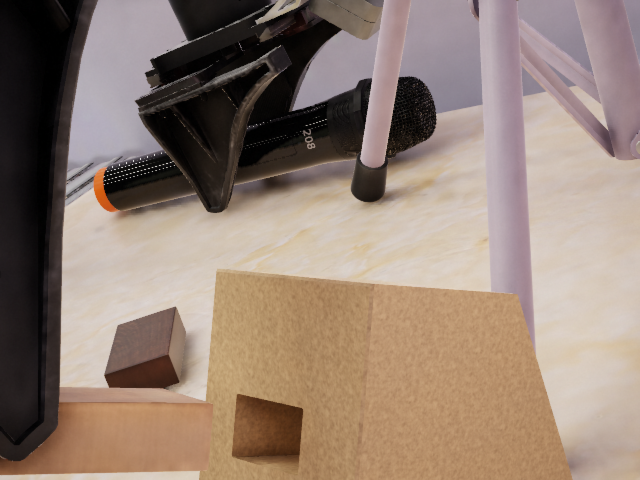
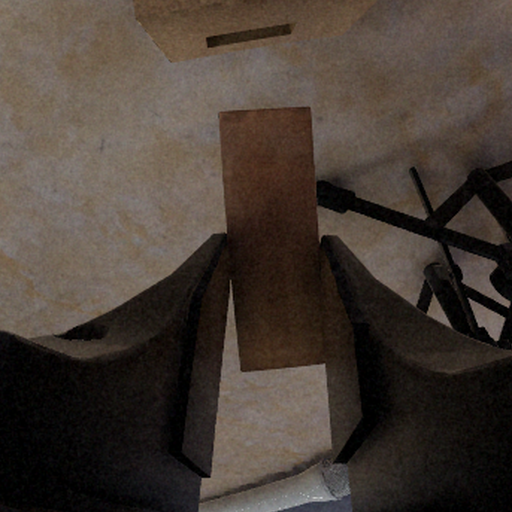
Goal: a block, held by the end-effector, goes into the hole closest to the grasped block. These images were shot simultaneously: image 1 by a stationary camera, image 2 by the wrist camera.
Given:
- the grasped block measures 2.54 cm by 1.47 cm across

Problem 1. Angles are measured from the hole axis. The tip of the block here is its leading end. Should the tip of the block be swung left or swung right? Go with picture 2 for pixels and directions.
It should be swung left.

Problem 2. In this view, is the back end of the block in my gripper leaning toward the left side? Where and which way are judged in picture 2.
Yes

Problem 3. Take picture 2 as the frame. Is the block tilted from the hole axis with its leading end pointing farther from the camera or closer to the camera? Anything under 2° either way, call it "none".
none

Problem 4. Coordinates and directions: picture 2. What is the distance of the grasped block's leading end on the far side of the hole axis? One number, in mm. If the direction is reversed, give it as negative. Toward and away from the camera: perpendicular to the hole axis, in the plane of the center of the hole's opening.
-1.6

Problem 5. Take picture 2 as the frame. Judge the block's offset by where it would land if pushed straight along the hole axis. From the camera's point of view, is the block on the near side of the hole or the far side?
The near side.

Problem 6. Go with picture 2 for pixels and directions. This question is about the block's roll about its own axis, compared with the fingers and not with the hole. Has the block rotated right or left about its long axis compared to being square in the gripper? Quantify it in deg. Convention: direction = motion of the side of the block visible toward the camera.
right, 6°
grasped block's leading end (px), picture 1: [185, 428]
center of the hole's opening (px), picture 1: [266, 433]
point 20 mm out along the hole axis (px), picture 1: [194, 435]
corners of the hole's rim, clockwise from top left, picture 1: [236, 393], [303, 408], [297, 476], [231, 457]
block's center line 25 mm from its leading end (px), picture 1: [80, 428]
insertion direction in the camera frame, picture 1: [0.78, 0.07, 0.63]
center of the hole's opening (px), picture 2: [250, 35]
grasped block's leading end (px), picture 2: [263, 110]
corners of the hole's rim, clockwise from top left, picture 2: [204, 37], [297, 22], [291, 34], [207, 48]
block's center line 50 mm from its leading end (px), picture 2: [275, 280]
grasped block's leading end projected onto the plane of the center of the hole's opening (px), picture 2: [250, 34]
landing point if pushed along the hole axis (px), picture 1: [266, 426]
